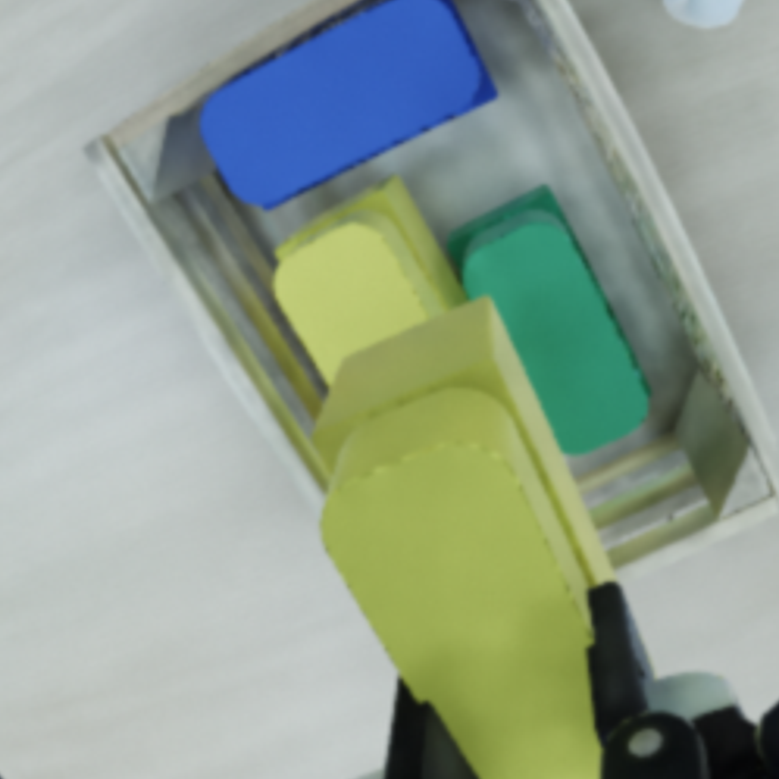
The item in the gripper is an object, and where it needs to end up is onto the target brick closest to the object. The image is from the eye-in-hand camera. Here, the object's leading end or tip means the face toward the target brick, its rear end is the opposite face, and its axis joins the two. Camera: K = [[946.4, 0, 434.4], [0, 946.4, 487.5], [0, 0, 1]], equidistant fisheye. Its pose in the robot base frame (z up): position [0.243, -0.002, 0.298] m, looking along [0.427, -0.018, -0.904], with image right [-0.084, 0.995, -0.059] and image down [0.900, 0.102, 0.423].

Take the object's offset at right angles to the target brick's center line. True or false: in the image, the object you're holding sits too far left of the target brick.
True
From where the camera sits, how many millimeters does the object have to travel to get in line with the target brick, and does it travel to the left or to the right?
15 mm, to the right
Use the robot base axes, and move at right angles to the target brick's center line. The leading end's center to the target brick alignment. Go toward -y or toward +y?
+y
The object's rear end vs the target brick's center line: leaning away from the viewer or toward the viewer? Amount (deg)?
1.4° away
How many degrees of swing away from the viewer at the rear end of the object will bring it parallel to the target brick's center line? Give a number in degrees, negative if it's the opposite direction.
-1.4
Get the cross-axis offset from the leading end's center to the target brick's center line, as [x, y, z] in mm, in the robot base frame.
[-25.6, 9.1, 0.0]
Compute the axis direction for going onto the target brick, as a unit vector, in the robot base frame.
[0.00, 0.00, -1.00]
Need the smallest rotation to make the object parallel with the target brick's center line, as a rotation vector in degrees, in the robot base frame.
[1, -1, 0]
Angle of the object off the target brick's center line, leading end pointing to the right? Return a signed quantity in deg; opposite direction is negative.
-1.1
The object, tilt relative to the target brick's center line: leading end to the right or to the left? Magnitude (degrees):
1.1° left
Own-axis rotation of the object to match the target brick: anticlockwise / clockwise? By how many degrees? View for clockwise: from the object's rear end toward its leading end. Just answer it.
3.6° anticlockwise
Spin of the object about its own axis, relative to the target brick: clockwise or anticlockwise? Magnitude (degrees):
3.6° clockwise
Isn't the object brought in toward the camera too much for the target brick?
No
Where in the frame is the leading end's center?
[512, 529]
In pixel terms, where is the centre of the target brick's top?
[558, 343]
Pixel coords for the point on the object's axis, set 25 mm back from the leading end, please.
[517, 595]
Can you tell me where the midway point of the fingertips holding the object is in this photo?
[527, 659]
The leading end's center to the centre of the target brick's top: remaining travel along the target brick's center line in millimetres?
Hard to tell at this size: about 37 to 61 mm. A closer look would settle it.
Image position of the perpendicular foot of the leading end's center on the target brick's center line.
[574, 417]
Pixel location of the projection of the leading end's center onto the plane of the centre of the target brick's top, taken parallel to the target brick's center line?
[509, 435]
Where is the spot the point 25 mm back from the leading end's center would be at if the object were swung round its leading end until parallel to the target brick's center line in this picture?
[514, 593]
